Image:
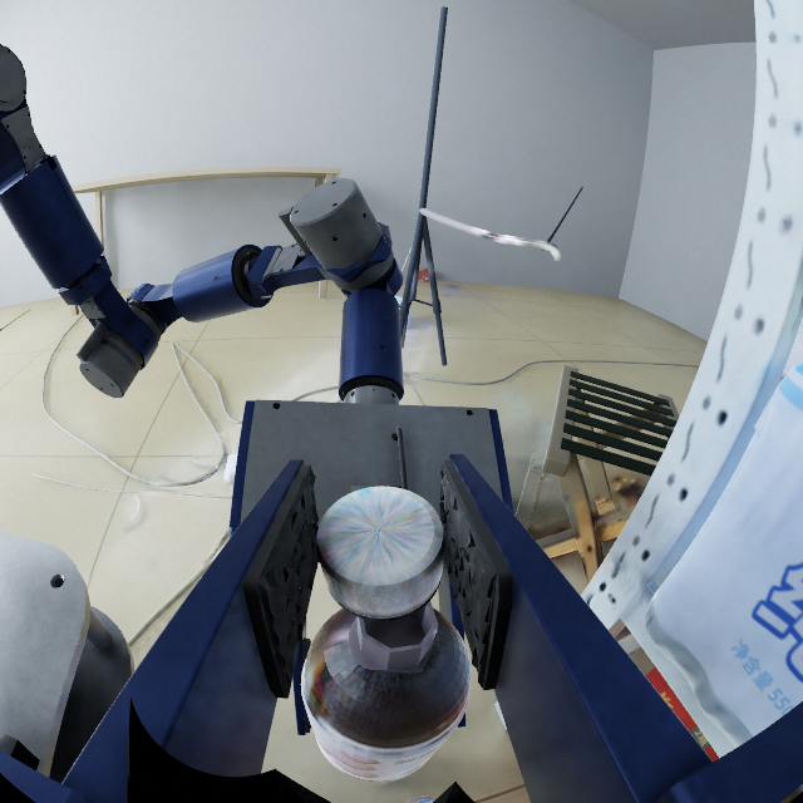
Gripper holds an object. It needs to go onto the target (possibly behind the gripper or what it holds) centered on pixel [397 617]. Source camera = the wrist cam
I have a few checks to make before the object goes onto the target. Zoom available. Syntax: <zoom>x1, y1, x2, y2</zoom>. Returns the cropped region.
<zoom>260, 480, 470, 690</zoom>
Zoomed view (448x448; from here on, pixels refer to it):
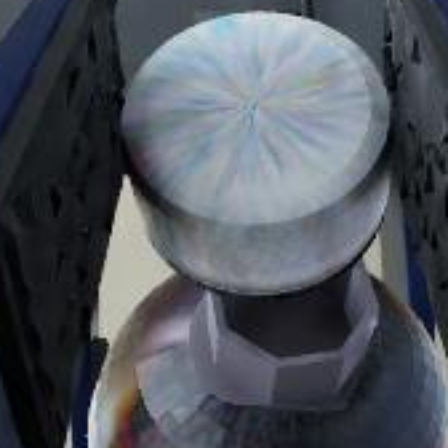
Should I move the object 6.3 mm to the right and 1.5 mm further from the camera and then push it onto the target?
No. Swing the object's top 6 deg to the right and 7 deg further from the camera, pivoting on its leading end. Then make that move, and guide it straight on.
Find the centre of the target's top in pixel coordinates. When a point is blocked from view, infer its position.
[293, 293]
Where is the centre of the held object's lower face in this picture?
[262, 189]
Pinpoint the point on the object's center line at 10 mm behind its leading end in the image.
[257, 146]
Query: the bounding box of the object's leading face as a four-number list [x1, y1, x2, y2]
[139, 93, 386, 300]
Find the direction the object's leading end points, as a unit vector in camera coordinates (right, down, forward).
[0.02, 0.82, 0.57]
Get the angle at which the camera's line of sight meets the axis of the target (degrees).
31
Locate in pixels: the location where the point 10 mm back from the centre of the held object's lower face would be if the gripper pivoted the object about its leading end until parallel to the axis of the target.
[267, 139]
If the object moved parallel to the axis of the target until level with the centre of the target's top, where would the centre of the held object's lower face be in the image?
[250, 295]
